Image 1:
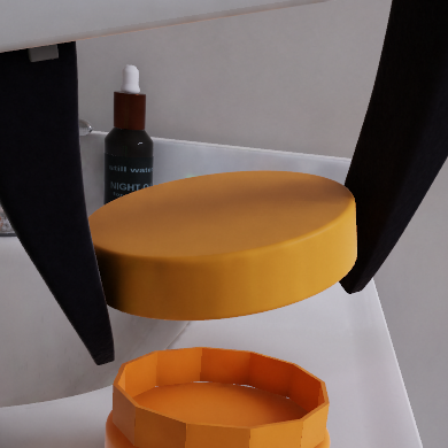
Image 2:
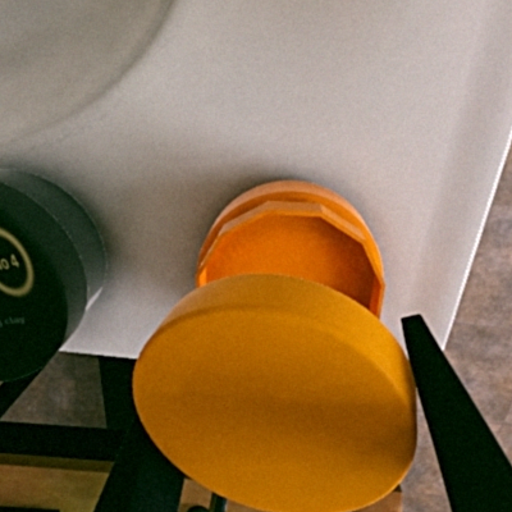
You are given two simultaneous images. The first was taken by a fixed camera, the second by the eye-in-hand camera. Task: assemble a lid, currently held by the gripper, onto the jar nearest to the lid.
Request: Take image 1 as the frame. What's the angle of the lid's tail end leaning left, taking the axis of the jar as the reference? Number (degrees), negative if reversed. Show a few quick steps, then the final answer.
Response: Leading end at [224, 265]
10 mm back along its center line: [219, 230]
If it were straight, that would be at [227, 229]
The difference has a component of 7.3 px left
At about 3.67 px/mm, that's 7.3 / 3.67 = 2.0 mm
Its tail end leans asin(2.0 / 10) = 12° that way, so its leading end points right
Final answer: 12
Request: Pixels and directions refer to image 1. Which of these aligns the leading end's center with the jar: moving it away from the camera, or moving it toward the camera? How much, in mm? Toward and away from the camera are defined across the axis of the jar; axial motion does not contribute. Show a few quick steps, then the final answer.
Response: Image 1: leading end at [224, 265], jar at [222, 382]
Image 2: leading end at [279, 386], jar at [288, 303]
Let g be the gap along the axis, d the offset away from image 1's camera, and s the offset to the right in image 1
s ≈ -2.1 mm
In image 1 it looks 32.5 mm out along the axis: 0.93 g + 0.37 d = 32.5
In image 2 it looks 23.6 mm out along the axis: 0.44 g - 0.9 d + 0.03 s = 23.6
Solving: g = 38.0 mm, d = -7.7 mm
Final answer: away, 7.7 mm
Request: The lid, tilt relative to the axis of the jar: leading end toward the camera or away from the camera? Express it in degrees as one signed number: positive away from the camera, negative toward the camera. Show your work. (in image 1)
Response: Leading end at [224, 265]
10 mm back along its center line: [219, 230]
If it were straight, that would be at [227, 229]
The difference has a component of 0.9 px toward the camera
At about 0.73 px/mm, that's 0.9 / 0.73 = 1.2 mm
Its tail end leans asin(1.2 / 10) = 7° that way, so its leading end points away from the camera
Final answer: 7
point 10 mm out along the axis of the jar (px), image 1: [225, 351]
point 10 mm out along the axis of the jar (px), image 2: [288, 316]
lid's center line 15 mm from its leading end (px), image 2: [266, 426]
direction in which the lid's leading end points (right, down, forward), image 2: [0.24, -0.55, 0.80]
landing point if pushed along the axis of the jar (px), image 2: [281, 322]
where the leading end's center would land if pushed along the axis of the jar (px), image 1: [215, 391]
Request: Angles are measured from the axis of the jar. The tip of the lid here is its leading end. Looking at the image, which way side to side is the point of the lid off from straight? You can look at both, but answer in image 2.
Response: Right
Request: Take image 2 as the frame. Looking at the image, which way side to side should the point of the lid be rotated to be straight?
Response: Left
